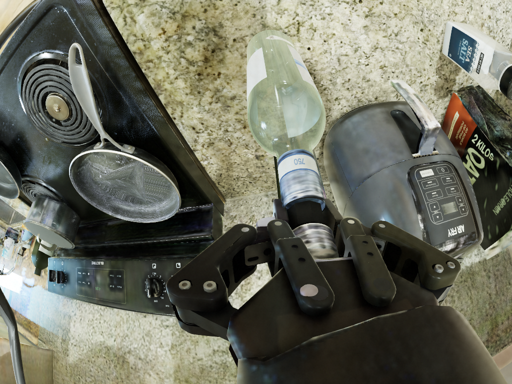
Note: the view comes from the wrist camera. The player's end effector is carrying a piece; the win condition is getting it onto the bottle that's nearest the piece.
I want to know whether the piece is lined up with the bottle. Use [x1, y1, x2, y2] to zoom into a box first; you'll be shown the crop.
[260, 190, 360, 290]
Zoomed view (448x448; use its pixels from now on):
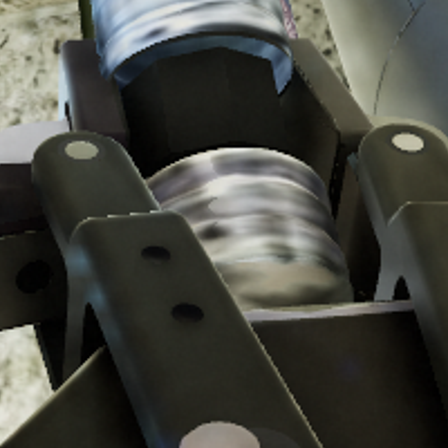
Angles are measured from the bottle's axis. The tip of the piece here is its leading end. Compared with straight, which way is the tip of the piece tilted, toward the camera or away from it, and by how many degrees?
Away from the camera, 16.1°
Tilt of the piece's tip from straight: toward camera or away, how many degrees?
Away, 16.1°
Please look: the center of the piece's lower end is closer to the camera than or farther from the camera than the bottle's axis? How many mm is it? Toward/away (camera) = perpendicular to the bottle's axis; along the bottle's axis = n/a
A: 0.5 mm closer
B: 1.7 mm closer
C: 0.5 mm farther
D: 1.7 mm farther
B
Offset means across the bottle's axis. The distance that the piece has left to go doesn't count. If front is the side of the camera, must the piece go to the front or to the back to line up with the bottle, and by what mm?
To the back, 1.7 mm.
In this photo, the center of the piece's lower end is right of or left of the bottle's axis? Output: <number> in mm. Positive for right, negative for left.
0.5
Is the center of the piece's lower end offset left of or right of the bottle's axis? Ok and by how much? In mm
Right, 0.5 mm
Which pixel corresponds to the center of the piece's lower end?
(223, 217)
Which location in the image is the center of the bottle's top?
(214, 179)
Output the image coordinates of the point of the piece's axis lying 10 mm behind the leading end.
(233, 275)
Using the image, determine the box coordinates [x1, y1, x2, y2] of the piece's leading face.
[118, 144, 327, 278]
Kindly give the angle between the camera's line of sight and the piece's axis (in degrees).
52.4°
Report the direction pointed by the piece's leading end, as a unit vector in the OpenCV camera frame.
[0.02, -0.64, 0.77]
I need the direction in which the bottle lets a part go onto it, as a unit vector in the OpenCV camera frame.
[-0.03, -0.82, 0.57]
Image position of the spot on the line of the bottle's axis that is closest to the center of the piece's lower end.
(220, 222)
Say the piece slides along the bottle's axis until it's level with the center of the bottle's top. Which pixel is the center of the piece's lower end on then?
(217, 174)
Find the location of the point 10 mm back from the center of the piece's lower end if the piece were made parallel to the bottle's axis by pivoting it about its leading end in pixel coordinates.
(233, 284)
